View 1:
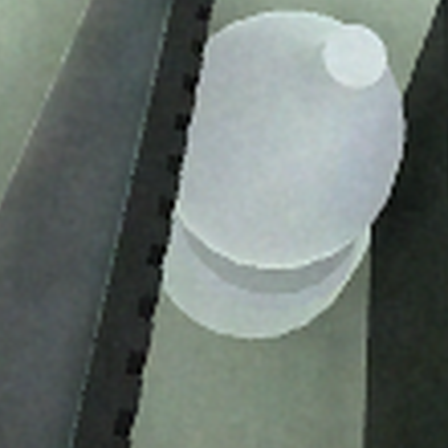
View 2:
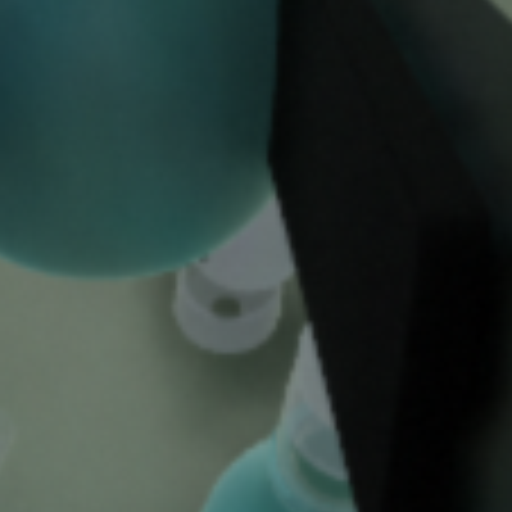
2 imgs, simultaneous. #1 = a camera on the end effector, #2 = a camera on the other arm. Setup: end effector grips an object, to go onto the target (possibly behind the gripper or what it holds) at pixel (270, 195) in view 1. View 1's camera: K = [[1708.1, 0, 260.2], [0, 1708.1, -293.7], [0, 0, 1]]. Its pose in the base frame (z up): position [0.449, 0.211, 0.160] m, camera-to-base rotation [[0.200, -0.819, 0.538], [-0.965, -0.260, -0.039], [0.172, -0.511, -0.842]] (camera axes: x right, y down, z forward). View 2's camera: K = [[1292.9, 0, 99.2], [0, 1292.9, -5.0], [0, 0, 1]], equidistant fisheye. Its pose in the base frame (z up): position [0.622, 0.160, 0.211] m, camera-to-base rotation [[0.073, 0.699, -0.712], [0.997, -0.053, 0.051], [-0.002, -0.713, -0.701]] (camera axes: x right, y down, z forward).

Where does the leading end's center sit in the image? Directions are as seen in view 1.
[270, 148]
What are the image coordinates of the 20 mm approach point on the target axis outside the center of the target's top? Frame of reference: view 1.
[315, 126]
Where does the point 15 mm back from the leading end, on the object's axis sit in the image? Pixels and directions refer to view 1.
[316, 98]
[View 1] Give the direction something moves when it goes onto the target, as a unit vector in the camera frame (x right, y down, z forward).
[-0.17, 0.51, 0.84]
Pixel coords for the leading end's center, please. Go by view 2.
[247, 247]
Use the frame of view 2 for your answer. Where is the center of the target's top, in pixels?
[231, 277]
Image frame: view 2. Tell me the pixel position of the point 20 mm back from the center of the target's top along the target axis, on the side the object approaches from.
[240, 214]
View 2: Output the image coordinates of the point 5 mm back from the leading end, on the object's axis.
[248, 230]
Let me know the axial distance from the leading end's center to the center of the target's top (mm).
10.5
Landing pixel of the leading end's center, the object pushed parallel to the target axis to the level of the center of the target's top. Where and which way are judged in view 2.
[242, 279]
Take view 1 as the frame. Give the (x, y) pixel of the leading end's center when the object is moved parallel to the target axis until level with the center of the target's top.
[249, 183]
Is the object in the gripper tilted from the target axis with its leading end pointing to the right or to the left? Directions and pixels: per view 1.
left
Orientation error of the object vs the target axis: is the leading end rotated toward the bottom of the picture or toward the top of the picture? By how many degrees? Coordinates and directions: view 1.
2° up
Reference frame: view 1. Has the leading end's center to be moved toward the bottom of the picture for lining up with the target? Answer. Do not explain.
yes
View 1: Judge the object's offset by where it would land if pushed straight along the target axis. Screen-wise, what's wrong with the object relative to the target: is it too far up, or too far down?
It's too far up on the screen.
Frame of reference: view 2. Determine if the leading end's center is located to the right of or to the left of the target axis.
right
